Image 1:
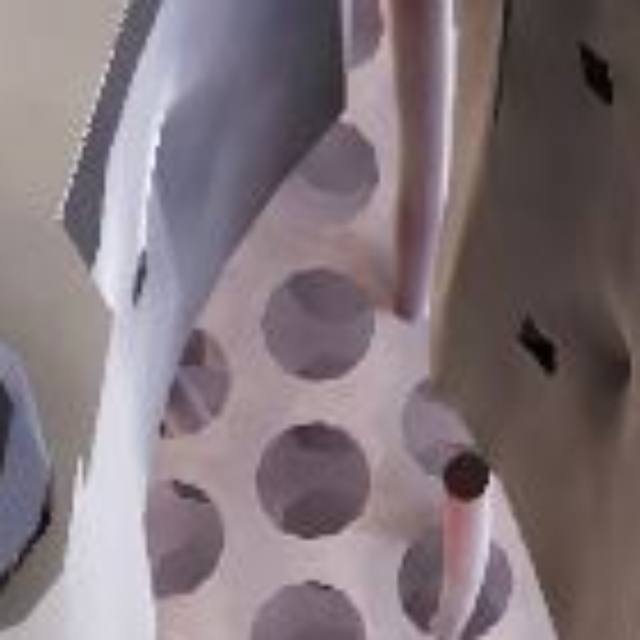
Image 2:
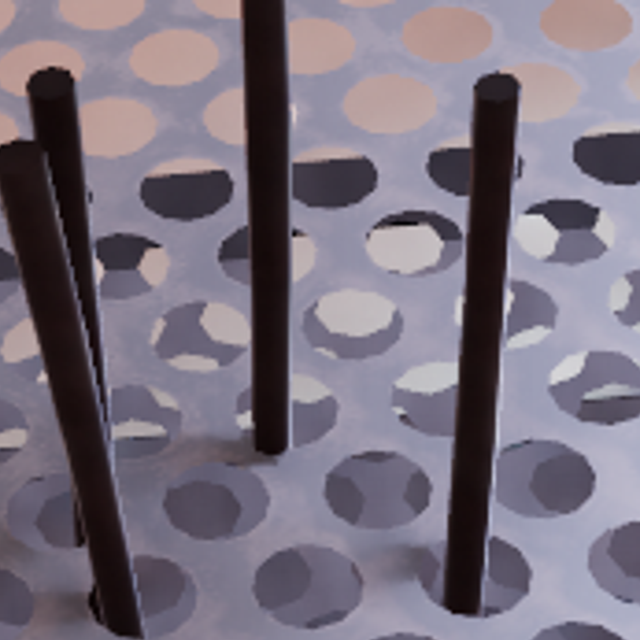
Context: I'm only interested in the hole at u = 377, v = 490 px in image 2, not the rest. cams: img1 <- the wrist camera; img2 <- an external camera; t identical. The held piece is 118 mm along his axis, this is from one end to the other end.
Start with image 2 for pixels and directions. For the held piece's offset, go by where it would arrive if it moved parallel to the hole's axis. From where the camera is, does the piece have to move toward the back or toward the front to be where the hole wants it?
front
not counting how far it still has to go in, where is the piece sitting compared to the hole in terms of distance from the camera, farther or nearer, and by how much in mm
farther, 4.0 mm
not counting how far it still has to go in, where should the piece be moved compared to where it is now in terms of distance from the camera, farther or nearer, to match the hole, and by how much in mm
nearer, 4.0 mm
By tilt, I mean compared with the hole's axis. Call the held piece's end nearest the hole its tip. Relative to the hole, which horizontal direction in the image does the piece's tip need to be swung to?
Left
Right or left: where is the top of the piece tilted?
left
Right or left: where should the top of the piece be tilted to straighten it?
right
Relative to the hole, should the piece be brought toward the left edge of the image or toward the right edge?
It should be brought toward the right edge.
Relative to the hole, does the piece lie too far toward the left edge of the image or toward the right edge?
It lies too far toward the left edge.
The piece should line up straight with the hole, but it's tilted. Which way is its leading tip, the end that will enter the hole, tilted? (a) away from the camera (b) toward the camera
b
